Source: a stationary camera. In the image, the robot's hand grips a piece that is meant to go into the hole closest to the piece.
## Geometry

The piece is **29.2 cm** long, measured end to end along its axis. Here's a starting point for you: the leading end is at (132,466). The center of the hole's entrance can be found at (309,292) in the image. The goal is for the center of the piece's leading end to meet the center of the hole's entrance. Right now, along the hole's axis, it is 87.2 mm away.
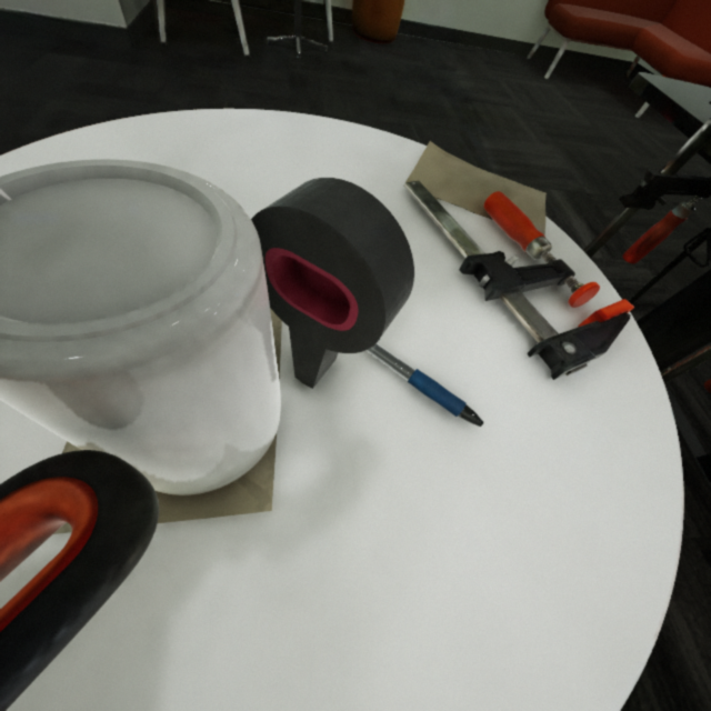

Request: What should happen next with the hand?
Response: Move the piece 1.8 mm away from the camera. Then push it straight in.

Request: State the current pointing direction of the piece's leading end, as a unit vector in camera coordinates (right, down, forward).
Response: [0.48, -0.69, 0.54]

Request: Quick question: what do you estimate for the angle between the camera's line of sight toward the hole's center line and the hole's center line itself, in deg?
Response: 54 degrees

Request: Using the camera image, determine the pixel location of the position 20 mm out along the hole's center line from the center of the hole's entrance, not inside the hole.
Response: (280,320)

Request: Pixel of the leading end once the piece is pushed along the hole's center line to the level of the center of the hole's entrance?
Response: (312,291)
